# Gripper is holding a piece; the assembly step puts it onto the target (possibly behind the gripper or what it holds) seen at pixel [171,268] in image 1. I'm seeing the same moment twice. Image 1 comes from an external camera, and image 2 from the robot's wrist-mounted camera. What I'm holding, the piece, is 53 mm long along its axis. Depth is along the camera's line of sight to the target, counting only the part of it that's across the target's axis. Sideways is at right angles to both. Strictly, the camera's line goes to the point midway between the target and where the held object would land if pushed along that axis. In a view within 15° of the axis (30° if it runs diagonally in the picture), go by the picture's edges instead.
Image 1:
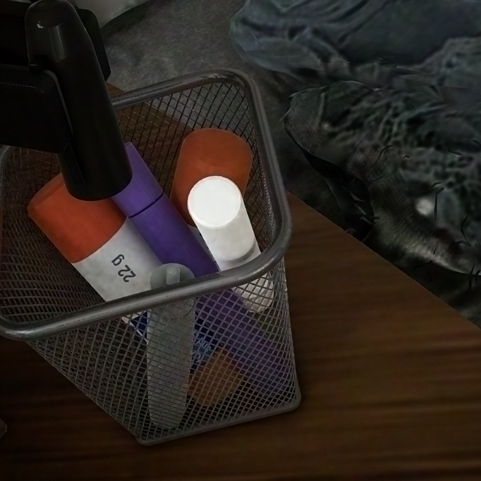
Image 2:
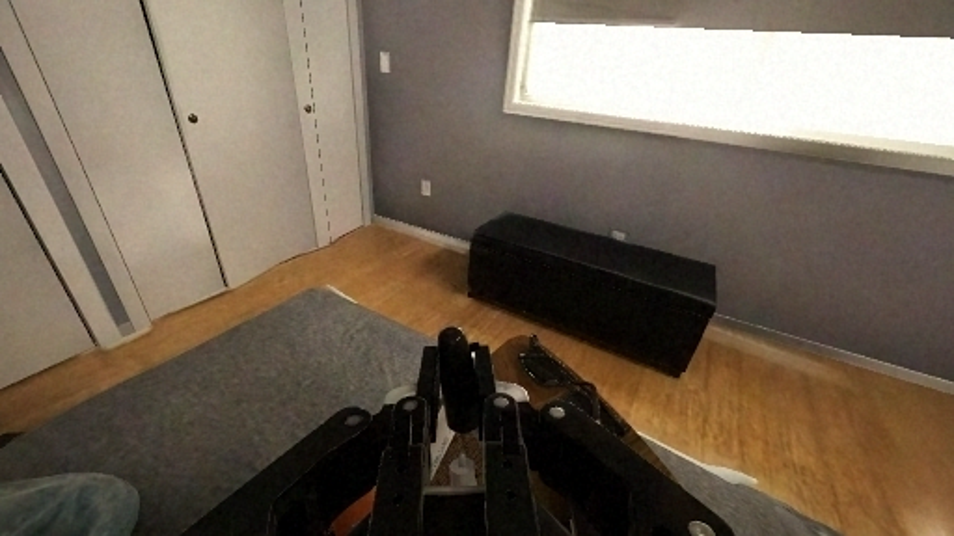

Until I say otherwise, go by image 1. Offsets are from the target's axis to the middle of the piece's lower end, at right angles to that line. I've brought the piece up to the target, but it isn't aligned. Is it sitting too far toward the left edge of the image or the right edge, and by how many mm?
The left edge, 7 mm
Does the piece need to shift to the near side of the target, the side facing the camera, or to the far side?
near
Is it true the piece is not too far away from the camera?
No
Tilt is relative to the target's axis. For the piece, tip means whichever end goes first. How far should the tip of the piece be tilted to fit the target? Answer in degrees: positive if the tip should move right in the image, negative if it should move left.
+9°
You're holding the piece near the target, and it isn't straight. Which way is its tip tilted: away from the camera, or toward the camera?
toward
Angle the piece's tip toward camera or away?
away
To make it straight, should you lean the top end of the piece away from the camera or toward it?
toward
